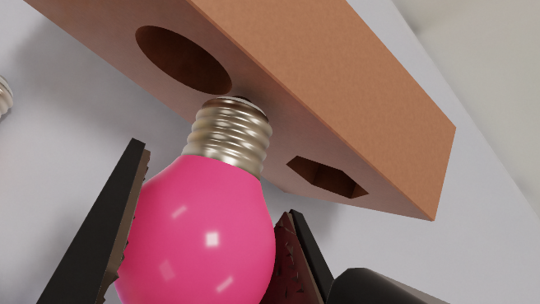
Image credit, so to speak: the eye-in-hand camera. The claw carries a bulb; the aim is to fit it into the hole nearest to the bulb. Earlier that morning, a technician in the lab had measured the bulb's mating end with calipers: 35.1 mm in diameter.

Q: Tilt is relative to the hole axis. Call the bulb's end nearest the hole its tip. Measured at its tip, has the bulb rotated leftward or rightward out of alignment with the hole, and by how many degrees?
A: Leftward, 9°
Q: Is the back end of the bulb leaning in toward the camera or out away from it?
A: toward
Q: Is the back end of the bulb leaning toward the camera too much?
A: Yes
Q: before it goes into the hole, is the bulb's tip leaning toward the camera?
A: no
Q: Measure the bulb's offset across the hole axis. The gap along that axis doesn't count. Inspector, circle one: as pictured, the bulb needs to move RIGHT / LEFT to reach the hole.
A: Left
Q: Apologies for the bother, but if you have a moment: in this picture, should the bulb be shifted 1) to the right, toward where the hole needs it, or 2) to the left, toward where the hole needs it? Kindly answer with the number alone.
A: 2
